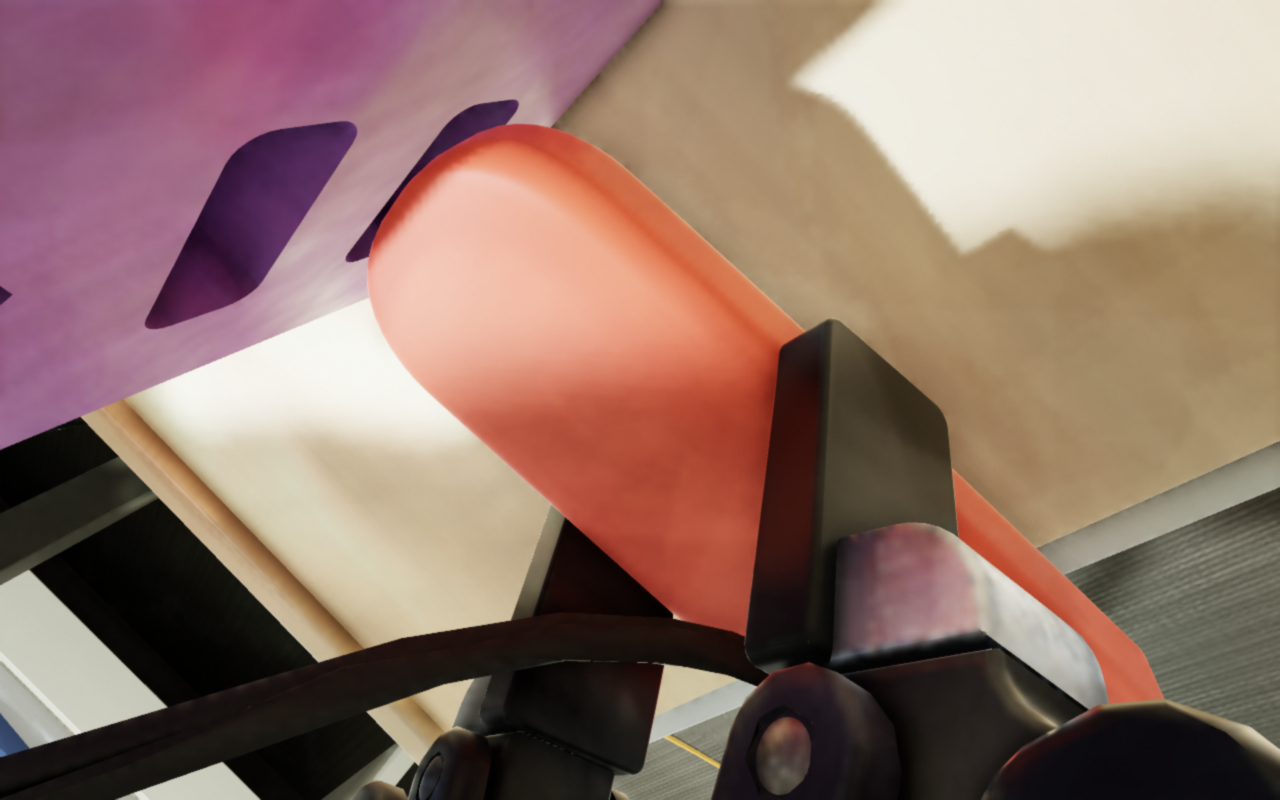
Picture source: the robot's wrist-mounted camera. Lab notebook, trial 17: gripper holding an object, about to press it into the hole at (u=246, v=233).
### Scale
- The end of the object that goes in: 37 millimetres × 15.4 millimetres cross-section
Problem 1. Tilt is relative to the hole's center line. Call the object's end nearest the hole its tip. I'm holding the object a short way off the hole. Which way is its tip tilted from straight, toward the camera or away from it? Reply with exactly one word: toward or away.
toward
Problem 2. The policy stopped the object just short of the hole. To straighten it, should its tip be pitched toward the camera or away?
Its tip should be pitched away from the camera.
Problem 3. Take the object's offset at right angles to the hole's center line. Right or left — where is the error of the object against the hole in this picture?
Right
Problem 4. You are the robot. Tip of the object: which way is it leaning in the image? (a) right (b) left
b
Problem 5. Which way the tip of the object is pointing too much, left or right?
It points too much to the left.
